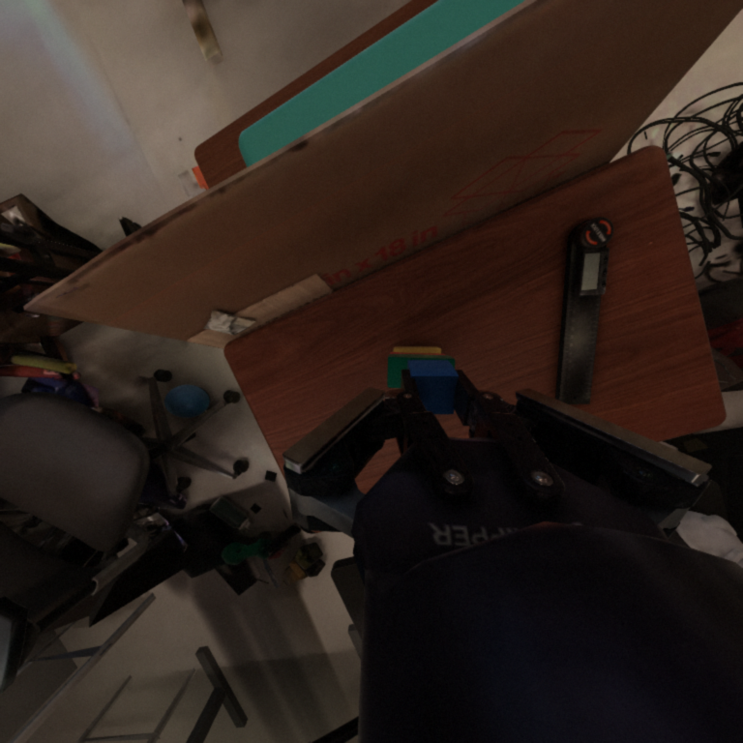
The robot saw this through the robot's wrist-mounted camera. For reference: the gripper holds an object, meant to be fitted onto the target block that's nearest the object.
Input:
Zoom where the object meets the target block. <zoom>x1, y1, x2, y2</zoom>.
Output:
<zoom>340, 310, 500, 470</zoom>
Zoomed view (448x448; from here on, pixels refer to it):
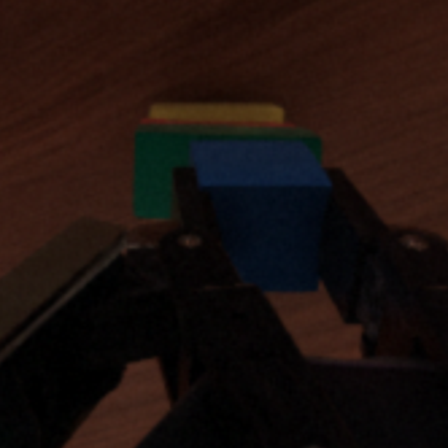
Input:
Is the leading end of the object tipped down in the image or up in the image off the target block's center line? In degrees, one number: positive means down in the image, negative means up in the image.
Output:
-14
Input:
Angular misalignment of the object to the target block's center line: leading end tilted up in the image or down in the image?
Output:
Up
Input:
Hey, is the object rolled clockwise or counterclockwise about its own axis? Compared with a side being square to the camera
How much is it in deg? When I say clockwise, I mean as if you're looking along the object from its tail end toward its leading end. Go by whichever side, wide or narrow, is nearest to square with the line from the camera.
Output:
23 deg clockwise
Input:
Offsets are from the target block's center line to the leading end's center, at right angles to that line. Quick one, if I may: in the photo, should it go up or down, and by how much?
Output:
Down, 3.1 mm
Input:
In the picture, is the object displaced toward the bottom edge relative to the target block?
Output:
No
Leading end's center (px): (242, 189)
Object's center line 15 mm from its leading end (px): (252, 214)
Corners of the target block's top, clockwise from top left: (134, 131), (324, 136), (317, 226), (132, 218)
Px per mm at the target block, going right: 3.2
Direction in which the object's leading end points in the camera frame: [0.05, -0.40, 0.91]
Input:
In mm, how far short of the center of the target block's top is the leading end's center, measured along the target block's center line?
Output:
Unclear from nearly end-on: about 16 to 39 mm. A side view would help.
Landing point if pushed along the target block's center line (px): (232, 169)
